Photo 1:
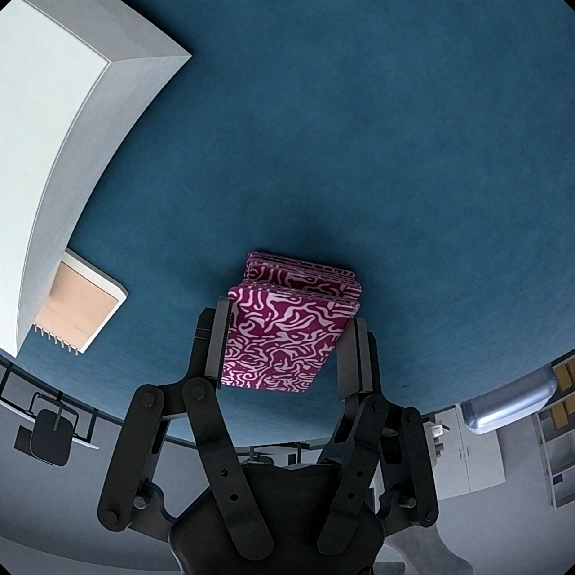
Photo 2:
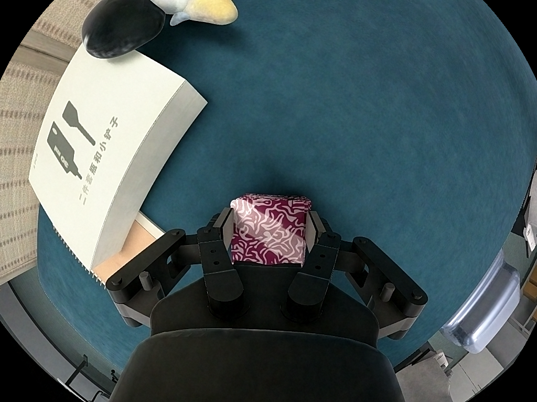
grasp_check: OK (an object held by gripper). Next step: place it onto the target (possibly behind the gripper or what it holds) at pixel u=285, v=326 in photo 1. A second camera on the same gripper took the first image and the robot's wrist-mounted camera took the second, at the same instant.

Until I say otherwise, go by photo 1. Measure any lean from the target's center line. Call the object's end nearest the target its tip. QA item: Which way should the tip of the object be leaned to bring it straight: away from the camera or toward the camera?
The tip should be leaned 6° toward the camera.
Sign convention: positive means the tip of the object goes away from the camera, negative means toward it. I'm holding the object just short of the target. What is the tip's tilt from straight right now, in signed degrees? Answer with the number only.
6
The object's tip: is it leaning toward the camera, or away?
away
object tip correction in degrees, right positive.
2
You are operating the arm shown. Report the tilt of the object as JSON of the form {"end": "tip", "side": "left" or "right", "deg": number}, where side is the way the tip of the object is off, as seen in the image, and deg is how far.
{"end": "tip", "side": "left", "deg": 2}
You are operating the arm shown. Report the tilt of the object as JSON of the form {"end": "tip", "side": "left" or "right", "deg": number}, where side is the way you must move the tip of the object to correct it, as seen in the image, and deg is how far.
{"end": "tip", "side": "right", "deg": 2}
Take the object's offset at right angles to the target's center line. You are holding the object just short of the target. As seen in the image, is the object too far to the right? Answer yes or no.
No
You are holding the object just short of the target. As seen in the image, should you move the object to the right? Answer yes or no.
Yes
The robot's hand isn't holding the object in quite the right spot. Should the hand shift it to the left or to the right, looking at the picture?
It should shift it to the right.
